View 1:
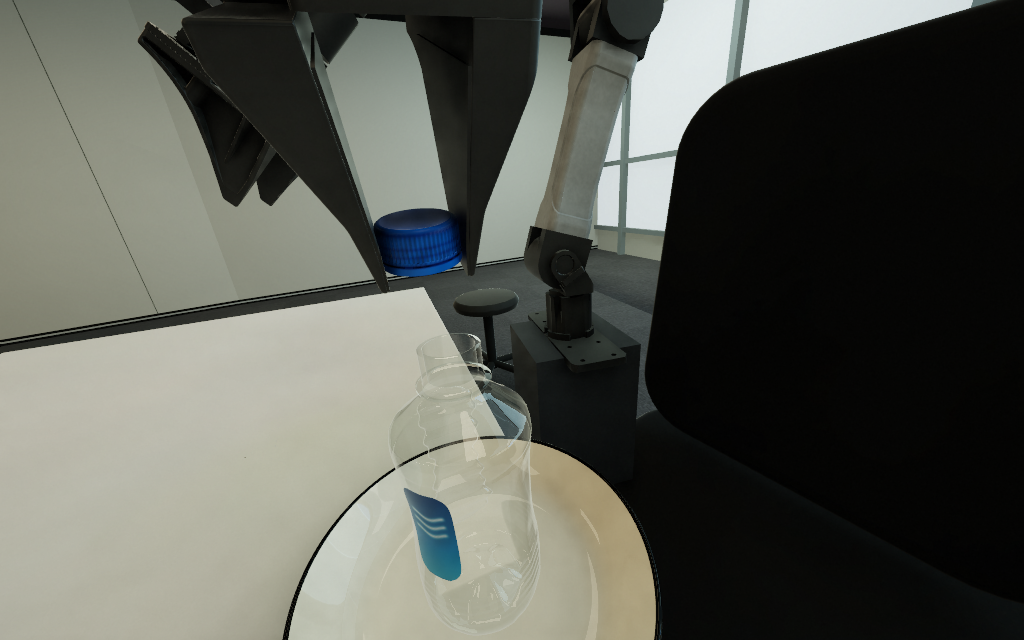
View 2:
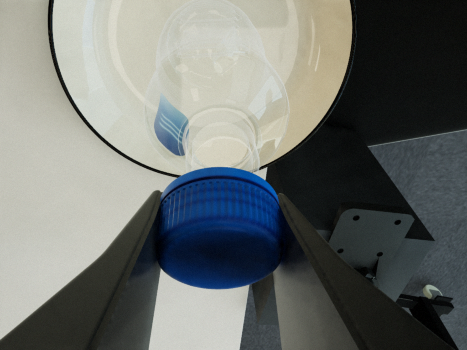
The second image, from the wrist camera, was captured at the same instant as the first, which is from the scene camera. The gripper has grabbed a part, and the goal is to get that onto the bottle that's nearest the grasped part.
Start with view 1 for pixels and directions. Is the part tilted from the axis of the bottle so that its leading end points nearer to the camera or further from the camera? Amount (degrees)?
Further, 13°

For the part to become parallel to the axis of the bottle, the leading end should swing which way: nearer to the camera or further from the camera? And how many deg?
Nearer, 13°

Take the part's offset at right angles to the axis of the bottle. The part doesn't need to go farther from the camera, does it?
No, it doesn't.

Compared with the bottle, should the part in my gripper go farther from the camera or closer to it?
It should go closer to the camera.
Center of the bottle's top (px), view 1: (448, 344)
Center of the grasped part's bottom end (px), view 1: (422, 259)
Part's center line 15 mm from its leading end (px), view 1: (416, 222)
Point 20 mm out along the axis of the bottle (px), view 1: (441, 298)
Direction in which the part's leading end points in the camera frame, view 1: [0.03, 0.84, 0.54]
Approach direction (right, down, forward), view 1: [0.08, 0.93, 0.35]
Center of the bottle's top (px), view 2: (222, 166)
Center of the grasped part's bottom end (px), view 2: (219, 207)
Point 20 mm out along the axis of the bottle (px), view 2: (226, 201)
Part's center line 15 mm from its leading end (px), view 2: (219, 256)
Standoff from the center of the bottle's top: 34.9 mm
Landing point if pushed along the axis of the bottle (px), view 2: (213, 143)
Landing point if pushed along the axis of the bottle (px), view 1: (435, 338)

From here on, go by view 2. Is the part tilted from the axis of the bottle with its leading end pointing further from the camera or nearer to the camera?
Nearer

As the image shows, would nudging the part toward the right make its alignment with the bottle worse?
No
